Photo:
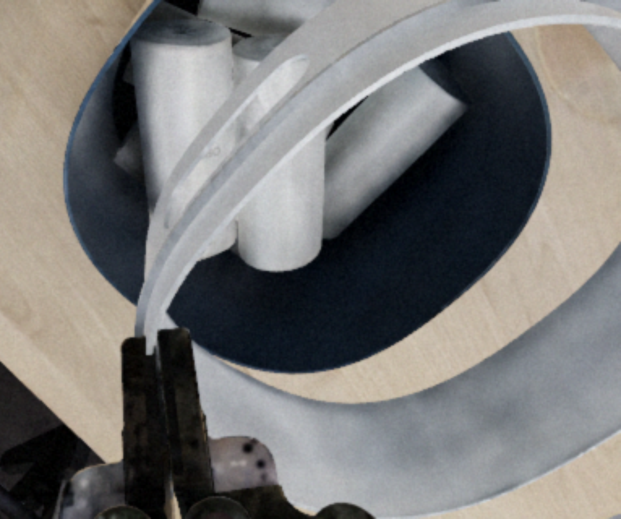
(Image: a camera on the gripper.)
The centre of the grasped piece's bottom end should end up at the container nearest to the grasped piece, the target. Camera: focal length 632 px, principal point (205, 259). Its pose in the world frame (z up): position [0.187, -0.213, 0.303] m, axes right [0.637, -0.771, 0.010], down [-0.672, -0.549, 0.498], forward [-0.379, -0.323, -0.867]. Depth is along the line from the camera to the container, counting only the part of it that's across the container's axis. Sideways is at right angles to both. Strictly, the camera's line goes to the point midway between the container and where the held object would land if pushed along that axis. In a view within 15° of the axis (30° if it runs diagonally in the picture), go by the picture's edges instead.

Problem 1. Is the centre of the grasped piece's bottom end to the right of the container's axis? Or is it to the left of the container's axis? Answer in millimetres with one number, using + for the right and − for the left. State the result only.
17.7

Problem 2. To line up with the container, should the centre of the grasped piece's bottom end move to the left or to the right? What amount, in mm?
Left, 17.7 mm

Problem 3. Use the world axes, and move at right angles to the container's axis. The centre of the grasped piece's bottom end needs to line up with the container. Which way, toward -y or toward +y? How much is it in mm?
+y, 20.5 mm

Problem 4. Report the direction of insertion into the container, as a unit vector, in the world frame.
[0.00, 0.00, -1.00]

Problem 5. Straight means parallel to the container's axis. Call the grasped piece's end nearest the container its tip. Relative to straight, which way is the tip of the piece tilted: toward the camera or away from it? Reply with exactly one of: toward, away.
toward

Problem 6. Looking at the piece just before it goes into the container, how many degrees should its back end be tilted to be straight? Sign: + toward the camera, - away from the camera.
+9°

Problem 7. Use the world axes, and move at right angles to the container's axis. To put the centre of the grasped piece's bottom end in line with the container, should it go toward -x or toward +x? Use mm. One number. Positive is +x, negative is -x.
-10.8
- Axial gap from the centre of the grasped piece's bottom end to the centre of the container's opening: 23.7 mm
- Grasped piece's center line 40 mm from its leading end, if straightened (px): (450, 324)
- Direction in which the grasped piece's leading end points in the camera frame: [-0.11, -0.60, 0.79]

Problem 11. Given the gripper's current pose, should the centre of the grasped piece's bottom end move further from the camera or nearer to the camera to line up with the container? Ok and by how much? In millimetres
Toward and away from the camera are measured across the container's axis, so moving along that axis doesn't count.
Nearer, 15.0 mm

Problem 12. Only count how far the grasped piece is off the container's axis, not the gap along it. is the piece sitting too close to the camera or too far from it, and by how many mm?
too far from the camera, 15.0 mm

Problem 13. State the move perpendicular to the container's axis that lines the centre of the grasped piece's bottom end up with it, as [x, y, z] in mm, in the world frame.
[-10.8, 20.5, 0.0]
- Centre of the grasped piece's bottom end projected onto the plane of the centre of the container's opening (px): (377, 200)
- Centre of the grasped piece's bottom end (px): (398, 236)

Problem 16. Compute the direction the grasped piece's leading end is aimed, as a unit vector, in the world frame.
[0.03, 0.16, -0.99]
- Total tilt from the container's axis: 9°
